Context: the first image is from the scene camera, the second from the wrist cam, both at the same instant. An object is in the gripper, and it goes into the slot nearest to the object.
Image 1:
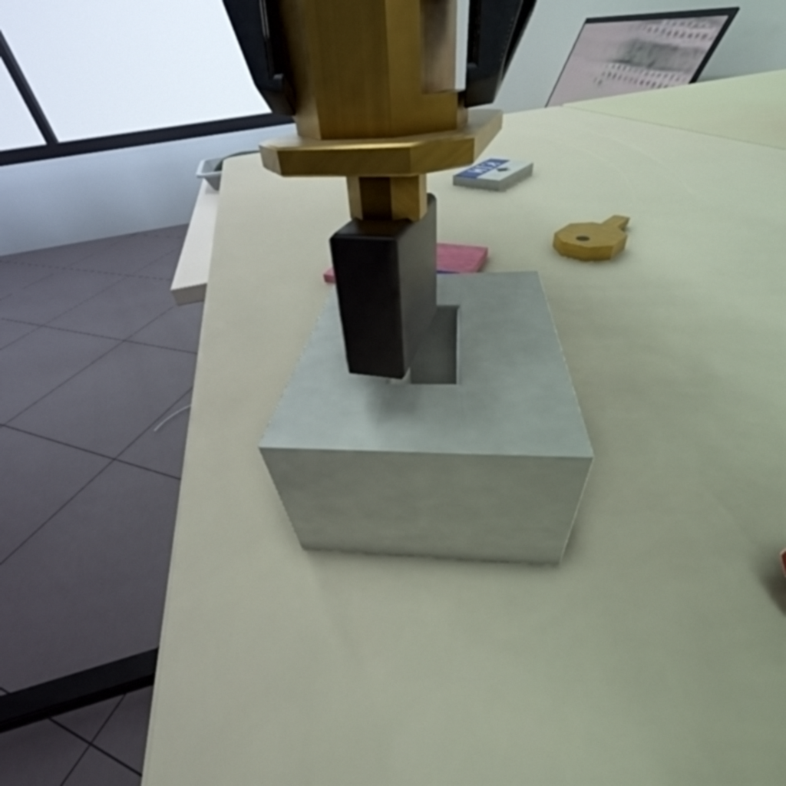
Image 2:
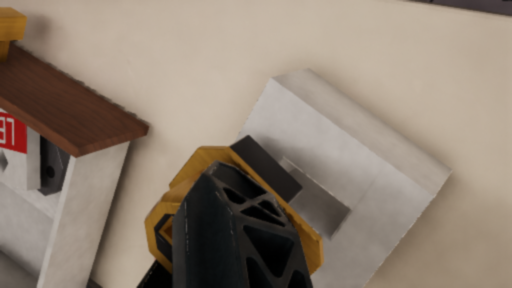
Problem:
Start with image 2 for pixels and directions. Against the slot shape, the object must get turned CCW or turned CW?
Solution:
CCW
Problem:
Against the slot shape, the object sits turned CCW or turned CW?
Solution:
CW
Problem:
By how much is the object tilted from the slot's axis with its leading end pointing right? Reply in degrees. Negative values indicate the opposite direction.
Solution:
-3
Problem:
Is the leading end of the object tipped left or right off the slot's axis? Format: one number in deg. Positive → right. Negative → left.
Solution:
-3
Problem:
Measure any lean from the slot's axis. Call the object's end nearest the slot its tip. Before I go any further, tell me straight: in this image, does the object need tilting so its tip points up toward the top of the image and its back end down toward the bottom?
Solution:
No
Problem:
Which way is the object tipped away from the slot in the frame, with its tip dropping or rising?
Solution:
rising
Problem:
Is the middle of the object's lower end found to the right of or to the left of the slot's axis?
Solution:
left
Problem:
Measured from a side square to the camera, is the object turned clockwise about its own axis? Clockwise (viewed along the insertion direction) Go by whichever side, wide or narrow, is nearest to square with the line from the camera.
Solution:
no
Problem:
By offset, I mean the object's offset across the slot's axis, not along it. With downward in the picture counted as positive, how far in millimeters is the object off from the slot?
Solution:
-11 mm
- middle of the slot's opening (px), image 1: (427, 339)
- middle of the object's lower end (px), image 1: (396, 341)
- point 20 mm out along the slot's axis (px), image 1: (423, 253)
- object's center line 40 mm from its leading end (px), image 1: (380, 72)
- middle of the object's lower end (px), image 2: (268, 169)
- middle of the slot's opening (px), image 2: (306, 198)
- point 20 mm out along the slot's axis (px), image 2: (281, 216)
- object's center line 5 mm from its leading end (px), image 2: (262, 174)
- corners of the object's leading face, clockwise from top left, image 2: (248, 132), (305, 187), (287, 206), (232, 152)
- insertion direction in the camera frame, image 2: [0.46, -0.21, 0.86]
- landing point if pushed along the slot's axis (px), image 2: (279, 162)
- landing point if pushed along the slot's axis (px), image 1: (400, 380)
